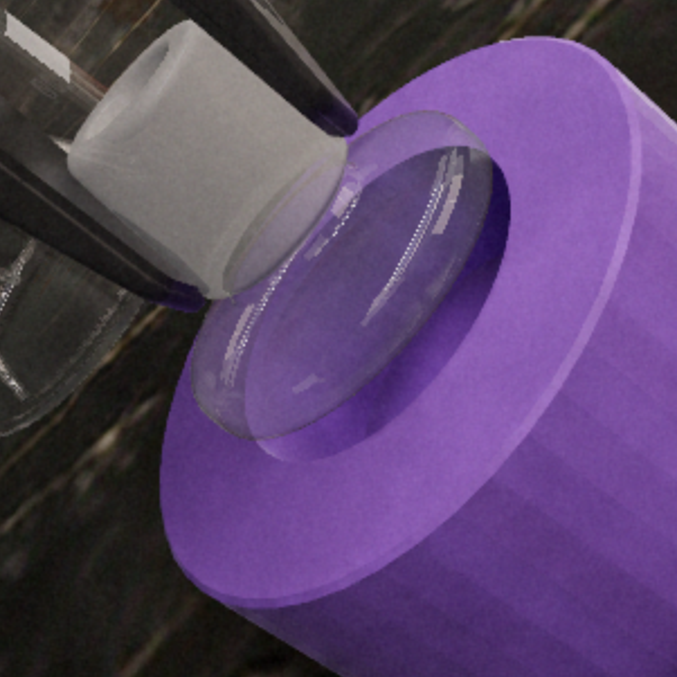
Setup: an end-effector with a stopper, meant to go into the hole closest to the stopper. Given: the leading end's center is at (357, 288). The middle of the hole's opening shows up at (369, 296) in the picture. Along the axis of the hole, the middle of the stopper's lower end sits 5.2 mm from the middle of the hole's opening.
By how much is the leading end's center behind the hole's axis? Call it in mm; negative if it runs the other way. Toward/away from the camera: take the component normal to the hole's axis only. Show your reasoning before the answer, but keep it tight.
Leading end at (357, 288), hole at (369, 296)
Gap along the axis ≈ 5.2 mm
Pushed straight in, it lands at (394, 316)
Its miss has a component of 31.6 px toward the viewer
Scale that way ≈ 4.85 px/mm
Offset = 31.6 / 4.85 = 6.5 mm
Final answer: -6.5

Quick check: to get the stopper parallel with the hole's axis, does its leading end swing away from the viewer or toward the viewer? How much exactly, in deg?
7° away

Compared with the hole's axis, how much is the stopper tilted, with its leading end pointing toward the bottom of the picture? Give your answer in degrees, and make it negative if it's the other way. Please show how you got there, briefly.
Leading end at (357, 288)
30 mm back along its center line: (131, 93)
If it were straight, that would be at (125, 114)
The difference has a component of 20.1 px toward the top of the picture
At about 10.77 px/mm, that's 20.1 / 10.77 = 1.9 mm
Its back end leans asin(1.9 / 30) = 4° that way, so its leading end points toward the bottom of the picture
Final answer: 4

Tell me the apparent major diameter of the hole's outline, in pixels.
369

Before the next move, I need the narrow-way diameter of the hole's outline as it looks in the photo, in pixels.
182

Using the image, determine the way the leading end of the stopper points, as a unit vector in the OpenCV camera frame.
[0.73, 0.63, 0.25]
